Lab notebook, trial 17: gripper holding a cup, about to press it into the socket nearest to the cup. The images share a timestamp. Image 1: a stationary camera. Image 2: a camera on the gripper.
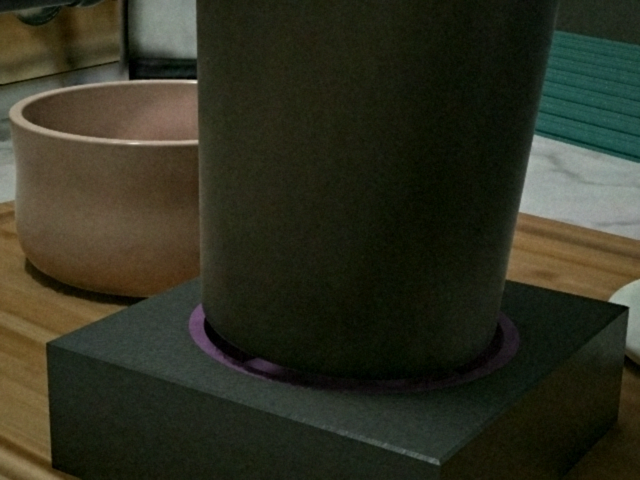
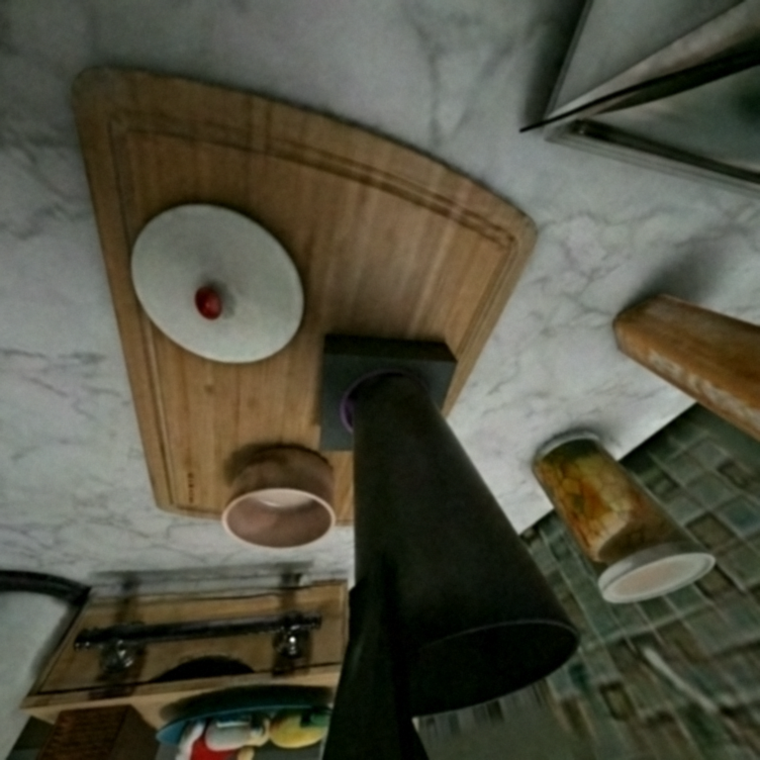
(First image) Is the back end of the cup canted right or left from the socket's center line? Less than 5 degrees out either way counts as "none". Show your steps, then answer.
Leading end at [347, 316]
50 mm back along its center line: [362, 119]
If it were straight, that would be at [353, 116]
The difference has a component of 9.7 px right
At about 4.31 px/mm, that's 9.7 / 4.31 = 2.3 mm
Its back end leans asin(2.3 / 50) = 3° that way, so its leading end points left
=> none
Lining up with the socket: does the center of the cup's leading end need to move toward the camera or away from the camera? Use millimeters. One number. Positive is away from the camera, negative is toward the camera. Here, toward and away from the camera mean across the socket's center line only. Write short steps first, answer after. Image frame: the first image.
The first image: leading end at [347, 316], socket at [353, 325]
The second image: leading end at [392, 411], socket at [385, 409]
Let g be the gap along the axis, d the offset away from the first image's camera, and s the offset to the right in the first image
s ≈ -1.5 mm
In the first image it looks 2.1 mm out along the axis: 0.93 g + 0.37 d = 2.1
In the second image it looks 5.1 mm across the axis (right is positive): -0.97 d - 0.24 s = 5.1
Solving: g = 4.2 mm, d = -4.9 mm
=> 4.9
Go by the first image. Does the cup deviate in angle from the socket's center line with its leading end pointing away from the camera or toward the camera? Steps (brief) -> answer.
If it were straight, the cup would be seen about 69° from end-on
It's seen about 65° from end-on
Its back end leans 69 - 65 = 4° toward the camera, so its leading end points away from the camera
=> away
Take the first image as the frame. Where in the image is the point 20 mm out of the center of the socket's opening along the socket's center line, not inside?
[355, 249]
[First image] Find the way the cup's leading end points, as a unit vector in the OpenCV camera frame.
[-0.07, 0.93, 0.36]
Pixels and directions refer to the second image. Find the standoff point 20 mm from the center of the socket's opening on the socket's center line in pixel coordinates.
[388, 424]
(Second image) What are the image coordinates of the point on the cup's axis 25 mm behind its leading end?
[397, 430]
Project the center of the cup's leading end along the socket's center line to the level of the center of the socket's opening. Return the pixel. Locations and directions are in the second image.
[391, 408]
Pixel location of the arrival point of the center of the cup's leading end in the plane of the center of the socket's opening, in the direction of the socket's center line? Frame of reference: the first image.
[346, 332]
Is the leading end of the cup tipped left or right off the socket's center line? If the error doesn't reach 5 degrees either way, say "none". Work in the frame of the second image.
none
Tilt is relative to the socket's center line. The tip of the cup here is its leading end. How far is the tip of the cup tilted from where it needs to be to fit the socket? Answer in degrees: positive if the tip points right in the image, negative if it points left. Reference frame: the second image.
-3°
